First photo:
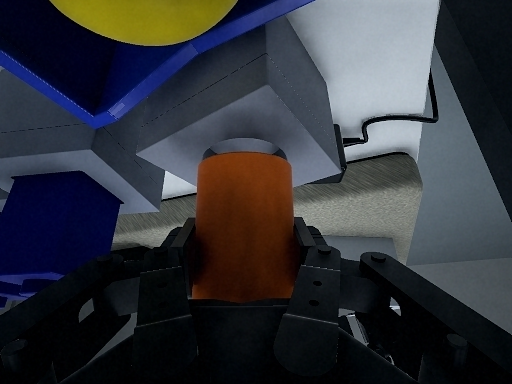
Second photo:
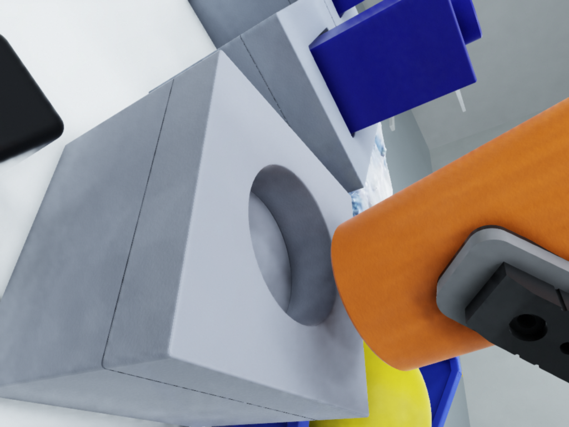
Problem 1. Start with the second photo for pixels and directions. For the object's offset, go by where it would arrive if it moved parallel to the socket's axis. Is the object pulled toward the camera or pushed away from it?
pushed

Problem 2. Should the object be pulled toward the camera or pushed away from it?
pulled

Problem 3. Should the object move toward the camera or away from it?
toward

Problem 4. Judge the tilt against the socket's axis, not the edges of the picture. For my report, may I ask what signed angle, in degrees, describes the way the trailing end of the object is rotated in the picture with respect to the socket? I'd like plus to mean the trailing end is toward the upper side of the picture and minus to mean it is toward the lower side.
+10.6°

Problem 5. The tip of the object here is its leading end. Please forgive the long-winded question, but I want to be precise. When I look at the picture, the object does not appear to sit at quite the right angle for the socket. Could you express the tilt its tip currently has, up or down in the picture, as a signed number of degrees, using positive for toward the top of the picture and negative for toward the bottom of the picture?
-10.6°

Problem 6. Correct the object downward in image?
No

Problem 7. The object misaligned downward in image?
Yes

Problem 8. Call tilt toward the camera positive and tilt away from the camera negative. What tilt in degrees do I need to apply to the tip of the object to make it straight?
+5.3°
